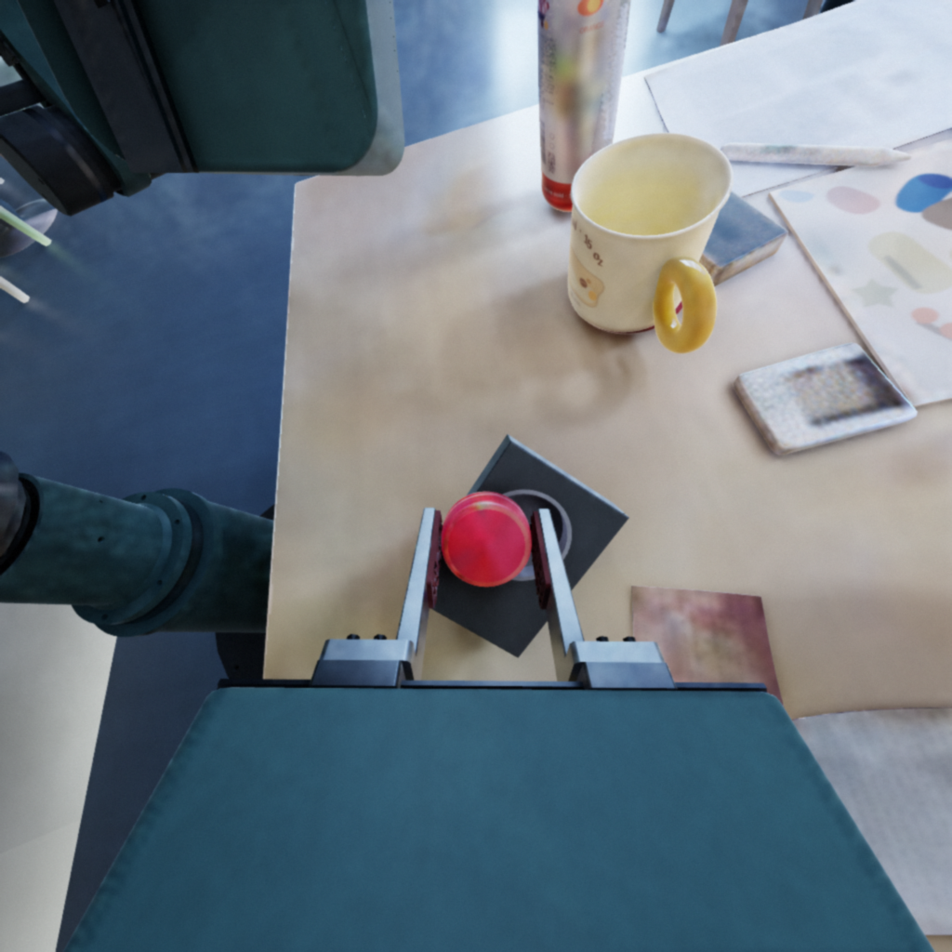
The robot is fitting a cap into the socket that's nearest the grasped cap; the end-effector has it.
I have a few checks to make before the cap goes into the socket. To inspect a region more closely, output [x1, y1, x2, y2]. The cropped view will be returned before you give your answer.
[320, 350, 630, 660]
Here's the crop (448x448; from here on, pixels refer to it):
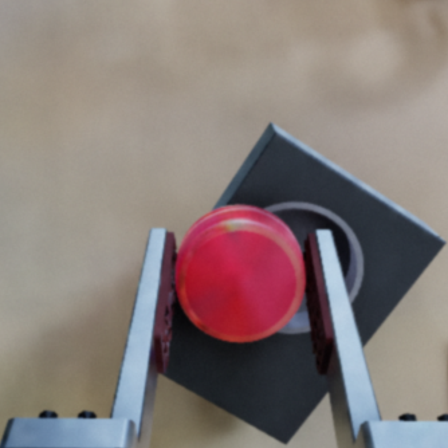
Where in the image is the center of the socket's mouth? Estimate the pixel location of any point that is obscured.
(292, 269)
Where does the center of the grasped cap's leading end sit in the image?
(239, 264)
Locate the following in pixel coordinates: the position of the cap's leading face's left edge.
(178, 274)
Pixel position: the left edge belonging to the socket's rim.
(229, 279)
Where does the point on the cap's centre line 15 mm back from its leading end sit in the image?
(240, 281)
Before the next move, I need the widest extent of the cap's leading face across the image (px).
125 px
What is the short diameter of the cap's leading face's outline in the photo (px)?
118 px
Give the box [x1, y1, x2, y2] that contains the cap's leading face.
[177, 204, 301, 322]
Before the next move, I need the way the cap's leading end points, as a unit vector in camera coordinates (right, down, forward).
[0.01, -0.19, 0.98]
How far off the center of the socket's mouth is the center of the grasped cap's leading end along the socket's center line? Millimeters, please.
1 mm
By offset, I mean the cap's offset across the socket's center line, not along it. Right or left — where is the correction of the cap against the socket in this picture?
Right
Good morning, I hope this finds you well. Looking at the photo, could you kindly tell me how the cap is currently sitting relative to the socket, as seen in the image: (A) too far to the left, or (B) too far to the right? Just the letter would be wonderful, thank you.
A
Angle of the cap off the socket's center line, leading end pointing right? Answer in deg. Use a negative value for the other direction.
-1
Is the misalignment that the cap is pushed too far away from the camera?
No
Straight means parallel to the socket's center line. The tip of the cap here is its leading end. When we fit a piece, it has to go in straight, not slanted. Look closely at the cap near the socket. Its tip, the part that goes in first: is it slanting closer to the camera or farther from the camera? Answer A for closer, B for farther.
B
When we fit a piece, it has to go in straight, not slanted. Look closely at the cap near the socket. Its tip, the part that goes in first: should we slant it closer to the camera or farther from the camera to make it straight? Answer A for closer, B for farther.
A
